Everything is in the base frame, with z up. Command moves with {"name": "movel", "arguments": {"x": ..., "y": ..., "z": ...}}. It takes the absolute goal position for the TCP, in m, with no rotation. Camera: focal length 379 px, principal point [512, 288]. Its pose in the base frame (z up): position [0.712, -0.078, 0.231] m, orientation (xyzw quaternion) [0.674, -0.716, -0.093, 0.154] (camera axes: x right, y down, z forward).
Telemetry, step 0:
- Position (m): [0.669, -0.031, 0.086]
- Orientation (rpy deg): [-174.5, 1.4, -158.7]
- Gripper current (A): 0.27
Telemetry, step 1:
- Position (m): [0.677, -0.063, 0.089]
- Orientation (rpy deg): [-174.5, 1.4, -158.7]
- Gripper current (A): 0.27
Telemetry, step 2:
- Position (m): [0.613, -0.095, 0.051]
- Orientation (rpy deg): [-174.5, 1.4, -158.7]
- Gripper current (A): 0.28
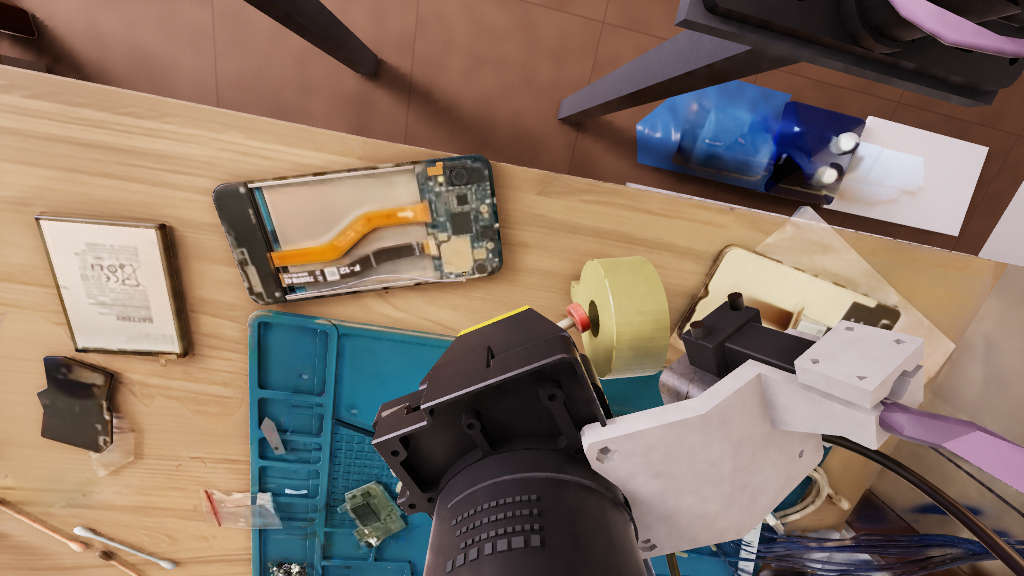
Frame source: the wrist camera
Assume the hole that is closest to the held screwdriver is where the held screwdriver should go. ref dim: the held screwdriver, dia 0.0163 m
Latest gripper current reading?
0.28 A
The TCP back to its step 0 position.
{"name": "movel", "arguments": {"x": 0.669, "y": -0.031, "z": 0.086}}
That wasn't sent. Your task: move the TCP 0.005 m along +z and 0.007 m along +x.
{"name": "movel", "arguments": {"x": 0.620, "y": -0.095, "z": 0.056}}
